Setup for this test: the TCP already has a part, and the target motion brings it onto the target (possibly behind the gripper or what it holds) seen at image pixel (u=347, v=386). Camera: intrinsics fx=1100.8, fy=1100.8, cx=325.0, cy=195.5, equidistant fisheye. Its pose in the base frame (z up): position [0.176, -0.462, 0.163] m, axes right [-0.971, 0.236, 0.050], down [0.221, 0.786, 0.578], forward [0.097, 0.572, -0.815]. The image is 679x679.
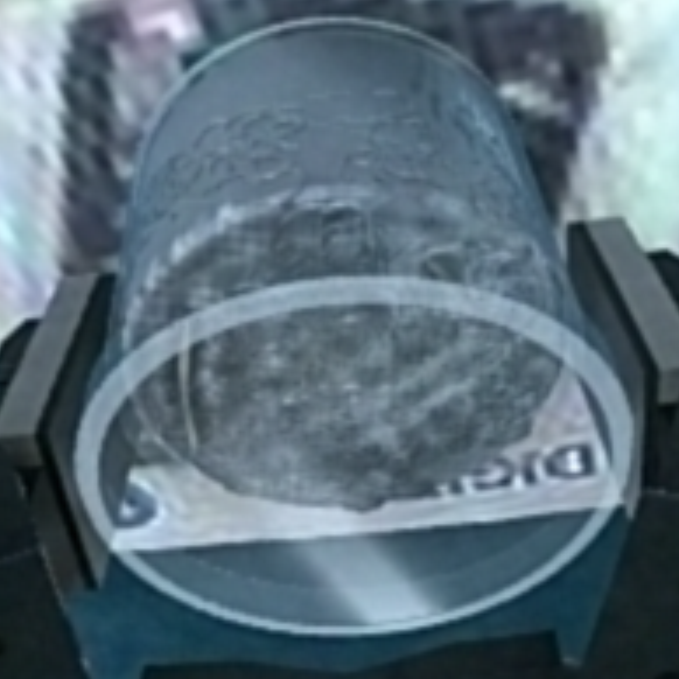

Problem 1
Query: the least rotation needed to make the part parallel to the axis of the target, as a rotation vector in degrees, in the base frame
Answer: [1, -2, 0]
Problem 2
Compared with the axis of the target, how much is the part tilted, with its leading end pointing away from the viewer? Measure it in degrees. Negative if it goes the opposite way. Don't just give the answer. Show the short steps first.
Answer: If it were straight, the part would be seen about 48° from end-on
It's seen about 49° from end-on
Its tail end leans 49 - 48 = 1° away from the viewer, so its leading end points toward the viewer
Answer: -1
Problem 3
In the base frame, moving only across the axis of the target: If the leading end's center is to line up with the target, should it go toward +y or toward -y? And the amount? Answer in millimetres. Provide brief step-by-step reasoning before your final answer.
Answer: Move to the right ≈ -0.1 mm, along [-0.99, 0.16, 0.00]
Move away from the viewer ≈ 2.4 mm, along [0.16, 0.99, 0.00]
y: -0.1 × 0.16 + 2.4 × 0.99 = 2.4 mm
Answer: 2.4 mm +y
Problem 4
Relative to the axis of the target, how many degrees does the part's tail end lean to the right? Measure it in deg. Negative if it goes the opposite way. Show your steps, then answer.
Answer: Leading end at (354, 443)
10 mm back along its center line: (358, 516)
If it were straight, that would be at (360, 514)
The difference has a component of 2.3 px to the left
At about 9.67 px/mm, that's 2.3 / 9.67 = 0.2 mm
Its tail end leans asin(0.2 / 10) = 1° that way, so its leading end points to the right
Answer: -1
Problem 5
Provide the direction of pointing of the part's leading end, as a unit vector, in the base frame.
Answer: [-0.03, -0.01, -1.00]
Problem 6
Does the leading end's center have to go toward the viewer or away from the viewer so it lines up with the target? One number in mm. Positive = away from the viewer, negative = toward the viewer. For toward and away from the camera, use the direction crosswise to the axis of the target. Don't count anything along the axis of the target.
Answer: 2.4
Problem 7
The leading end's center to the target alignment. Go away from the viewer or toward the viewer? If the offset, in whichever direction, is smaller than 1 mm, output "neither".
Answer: away
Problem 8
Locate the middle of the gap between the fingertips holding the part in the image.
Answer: (348, 320)
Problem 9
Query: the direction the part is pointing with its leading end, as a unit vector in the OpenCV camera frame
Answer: [-0.03, -0.59, 0.80]
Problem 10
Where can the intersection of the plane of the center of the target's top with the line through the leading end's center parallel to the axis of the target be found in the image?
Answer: (347, 371)
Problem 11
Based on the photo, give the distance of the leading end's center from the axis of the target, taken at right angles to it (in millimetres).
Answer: 2.4
